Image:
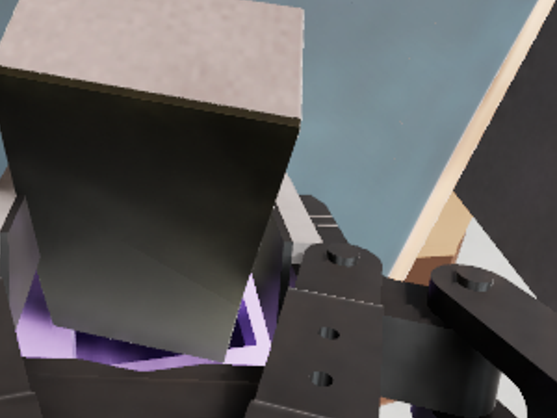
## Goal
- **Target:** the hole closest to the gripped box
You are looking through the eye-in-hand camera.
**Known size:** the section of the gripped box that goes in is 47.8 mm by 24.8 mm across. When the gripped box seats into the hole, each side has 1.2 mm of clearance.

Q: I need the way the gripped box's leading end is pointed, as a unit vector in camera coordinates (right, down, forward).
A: [0.00, 0.60, 0.80]
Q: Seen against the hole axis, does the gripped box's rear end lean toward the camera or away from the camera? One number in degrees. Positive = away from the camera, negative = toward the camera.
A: 0
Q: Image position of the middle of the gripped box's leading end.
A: x=146, y=301
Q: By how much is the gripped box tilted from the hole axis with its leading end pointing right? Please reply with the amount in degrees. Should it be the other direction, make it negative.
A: -1
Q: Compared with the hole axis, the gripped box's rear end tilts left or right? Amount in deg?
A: Right, 1°
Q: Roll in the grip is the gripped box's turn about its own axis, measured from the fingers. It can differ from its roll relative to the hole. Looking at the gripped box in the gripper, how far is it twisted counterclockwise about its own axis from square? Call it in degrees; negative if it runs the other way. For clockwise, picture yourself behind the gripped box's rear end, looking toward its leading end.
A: -10
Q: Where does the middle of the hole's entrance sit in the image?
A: x=158, y=309
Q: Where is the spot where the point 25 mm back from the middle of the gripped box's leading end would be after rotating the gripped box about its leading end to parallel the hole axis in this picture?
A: x=146, y=264
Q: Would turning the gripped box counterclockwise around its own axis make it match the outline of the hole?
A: Yes
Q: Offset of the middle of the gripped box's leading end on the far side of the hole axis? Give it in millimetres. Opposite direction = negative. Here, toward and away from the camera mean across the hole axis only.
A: 2
